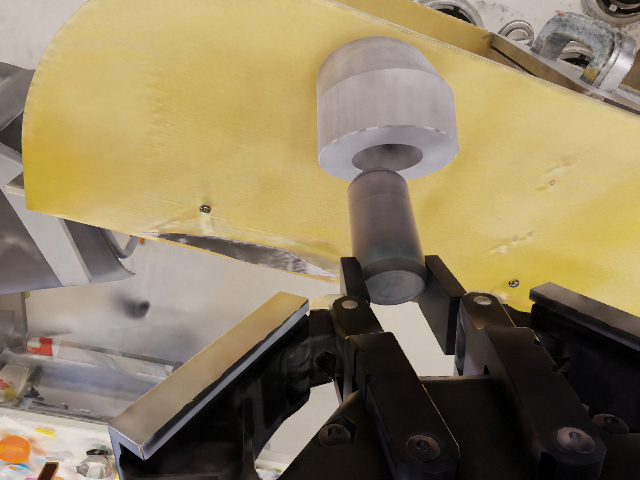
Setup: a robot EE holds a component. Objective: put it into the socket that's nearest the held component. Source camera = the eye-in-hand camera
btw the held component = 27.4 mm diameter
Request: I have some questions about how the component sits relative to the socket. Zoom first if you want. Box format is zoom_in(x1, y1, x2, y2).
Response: zoom_in(250, 120, 470, 340)
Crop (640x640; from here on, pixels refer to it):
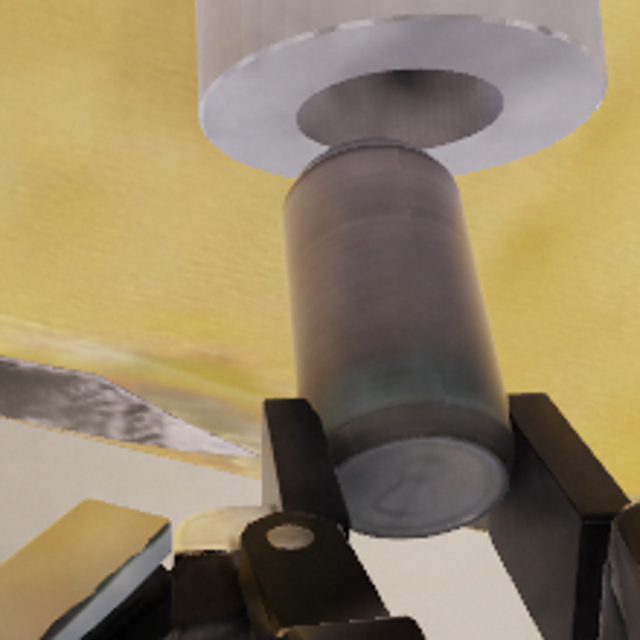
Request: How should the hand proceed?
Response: Swing the component's tail end 5° left and 27° to the far side, pivoting on its leading end. Move the component 0.0055 m right. Then slide it straight in.
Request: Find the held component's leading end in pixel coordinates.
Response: (367, 196)
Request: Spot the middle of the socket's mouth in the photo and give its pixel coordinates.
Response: (398, 114)
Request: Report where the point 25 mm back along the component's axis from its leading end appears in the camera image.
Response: (387, 318)
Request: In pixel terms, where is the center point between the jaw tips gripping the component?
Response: (400, 450)
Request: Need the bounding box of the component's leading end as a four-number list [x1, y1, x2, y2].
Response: [287, 135, 448, 253]
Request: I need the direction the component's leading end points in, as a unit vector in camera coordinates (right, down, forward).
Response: [-0.03, -0.76, 0.65]
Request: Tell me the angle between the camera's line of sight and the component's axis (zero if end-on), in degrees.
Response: 44
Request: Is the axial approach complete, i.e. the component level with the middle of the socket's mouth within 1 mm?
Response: no
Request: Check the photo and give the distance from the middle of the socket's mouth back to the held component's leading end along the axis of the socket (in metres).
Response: 0.0130
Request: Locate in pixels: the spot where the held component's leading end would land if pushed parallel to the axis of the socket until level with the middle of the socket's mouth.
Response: (363, 118)
